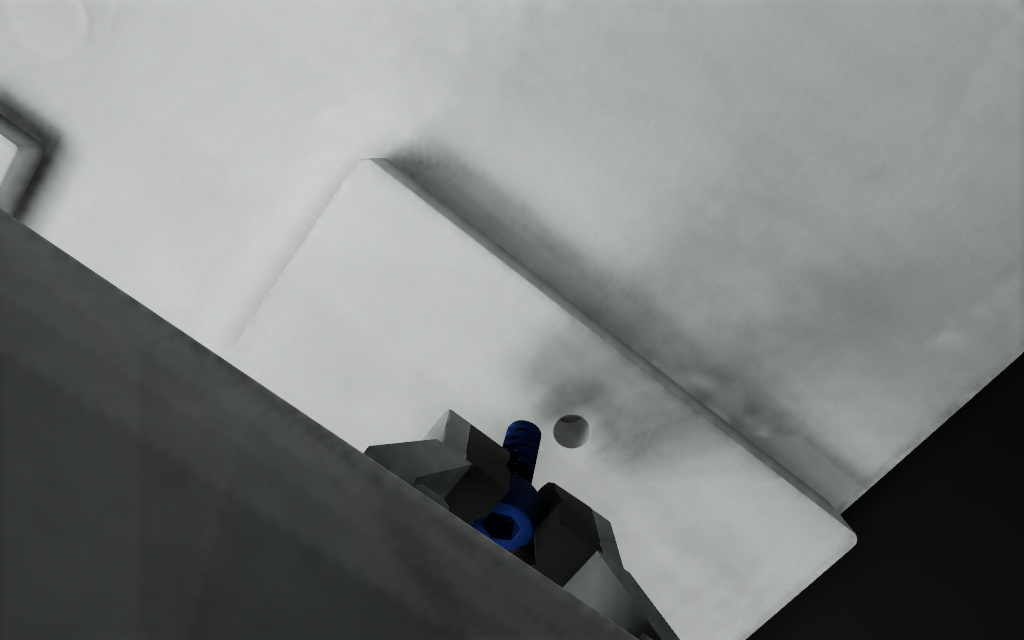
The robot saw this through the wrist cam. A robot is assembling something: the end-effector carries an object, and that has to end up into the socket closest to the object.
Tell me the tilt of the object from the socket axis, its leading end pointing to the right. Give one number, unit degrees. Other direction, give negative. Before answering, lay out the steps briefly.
Leading end at (524,432)
20 mm back along its center line: (508,496)
If it were straight, that would be at (521,481)
The difference has a component of 14.6 px to the left
At about 5.11 px/mm, that's 14.6 / 5.11 = 2.9 mm
Its back end leans asin(2.9 / 20) = 8° that way, so its leading end points to the right
Final answer: 8

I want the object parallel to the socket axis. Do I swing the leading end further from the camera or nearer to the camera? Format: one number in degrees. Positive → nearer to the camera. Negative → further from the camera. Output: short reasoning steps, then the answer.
Leading end at (524,432)
20 mm back along its center line: (508,496)
If it were straight, that would be at (521,481)
The difference has a component of 16.8 px further from the camera
At about 4.5 px/mm, that's 16.8 / 4.5 = 3.7 mm
Its back end leans asin(3.7 / 20) = 11° that way, so its leading end points nearer to the camera
Final answer: -11

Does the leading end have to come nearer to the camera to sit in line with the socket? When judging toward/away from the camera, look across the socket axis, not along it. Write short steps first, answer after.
Leading end at (524,432), socket at (572,431)
Gap along the axis ≈ 7.9 mm
Pushed straight in, it lands at (525,417)
Its miss has a component of 16.0 px nearer to the camera
Scale that way ≈ 3.78 px/mm
Offset = 16.0 / 3.78 = 4.2 mm
Final answer: no

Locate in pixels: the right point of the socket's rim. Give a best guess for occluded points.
(590,431)

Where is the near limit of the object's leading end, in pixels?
(523,418)

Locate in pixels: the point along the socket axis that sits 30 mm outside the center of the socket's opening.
(580,505)

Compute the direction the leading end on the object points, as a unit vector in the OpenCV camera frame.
[0.17, -0.46, 0.87]

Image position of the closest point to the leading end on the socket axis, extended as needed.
(574,448)
